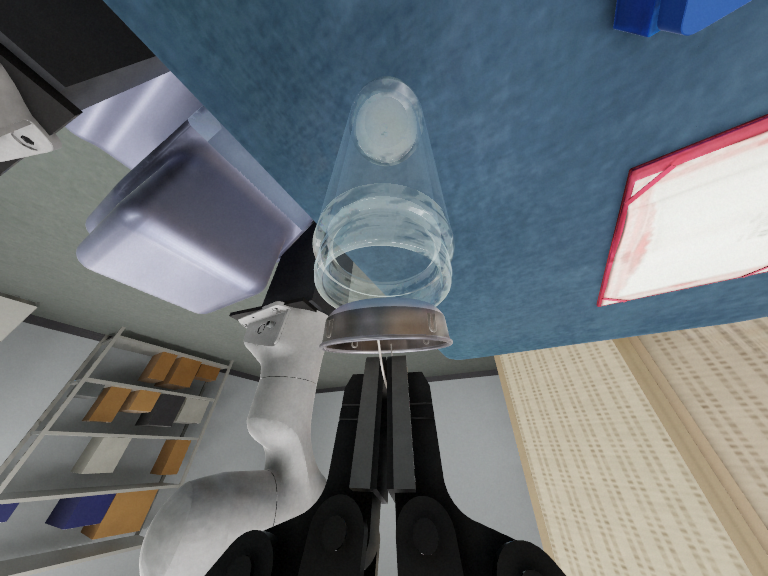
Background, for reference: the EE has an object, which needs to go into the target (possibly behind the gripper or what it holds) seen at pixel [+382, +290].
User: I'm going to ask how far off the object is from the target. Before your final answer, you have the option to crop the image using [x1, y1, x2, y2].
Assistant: [290, 180, 540, 430]
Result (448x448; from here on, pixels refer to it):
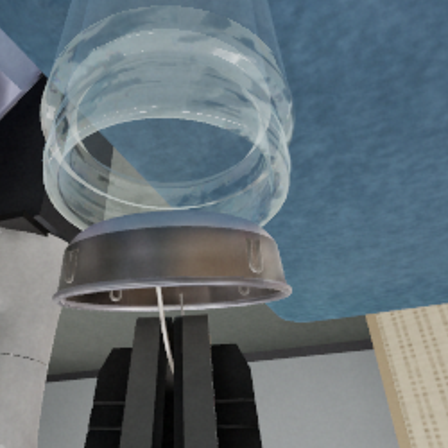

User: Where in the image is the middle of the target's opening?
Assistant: (166, 197)

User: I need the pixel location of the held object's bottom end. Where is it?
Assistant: (170, 235)

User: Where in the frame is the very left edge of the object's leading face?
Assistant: (78, 237)

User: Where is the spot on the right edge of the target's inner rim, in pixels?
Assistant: (273, 200)

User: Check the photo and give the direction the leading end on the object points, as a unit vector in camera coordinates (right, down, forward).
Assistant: [-0.03, -0.94, 0.35]

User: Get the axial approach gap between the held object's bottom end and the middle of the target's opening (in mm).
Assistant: 9 mm

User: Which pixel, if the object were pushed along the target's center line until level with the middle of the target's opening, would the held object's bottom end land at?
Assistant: (170, 203)

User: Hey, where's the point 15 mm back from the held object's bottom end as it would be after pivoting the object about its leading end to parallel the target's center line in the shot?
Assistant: (169, 296)

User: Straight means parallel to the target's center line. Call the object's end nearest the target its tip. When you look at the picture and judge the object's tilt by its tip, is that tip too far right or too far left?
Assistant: The tip is too far left.

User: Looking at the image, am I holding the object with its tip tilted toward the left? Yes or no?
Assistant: Yes

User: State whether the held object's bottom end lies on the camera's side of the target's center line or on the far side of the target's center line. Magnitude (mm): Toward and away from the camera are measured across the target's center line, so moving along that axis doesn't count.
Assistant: Far side, 2 mm

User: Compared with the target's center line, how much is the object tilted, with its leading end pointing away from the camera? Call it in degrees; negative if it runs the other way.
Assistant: -15

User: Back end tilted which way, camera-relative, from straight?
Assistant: Away from the camera.
